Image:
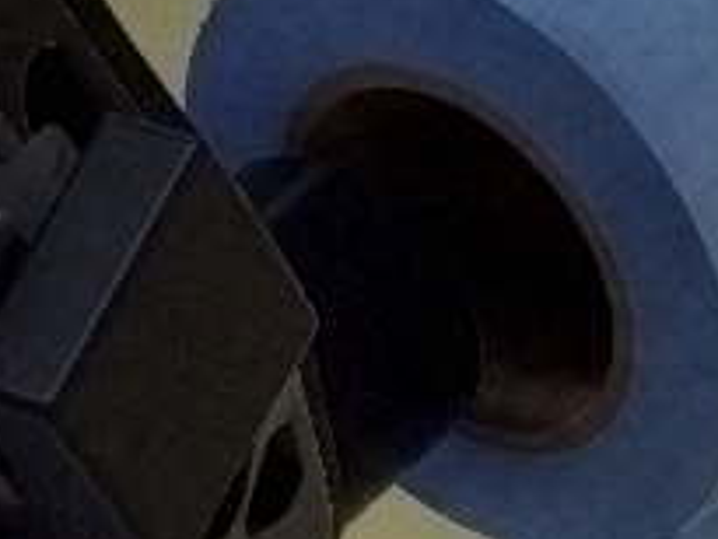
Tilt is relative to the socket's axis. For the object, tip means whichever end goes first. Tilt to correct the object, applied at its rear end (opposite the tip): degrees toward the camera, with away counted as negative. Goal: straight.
-5°
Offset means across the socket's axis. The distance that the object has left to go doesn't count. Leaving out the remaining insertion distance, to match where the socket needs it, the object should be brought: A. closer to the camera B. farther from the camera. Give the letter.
A
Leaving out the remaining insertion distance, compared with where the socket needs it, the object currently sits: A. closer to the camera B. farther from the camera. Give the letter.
B
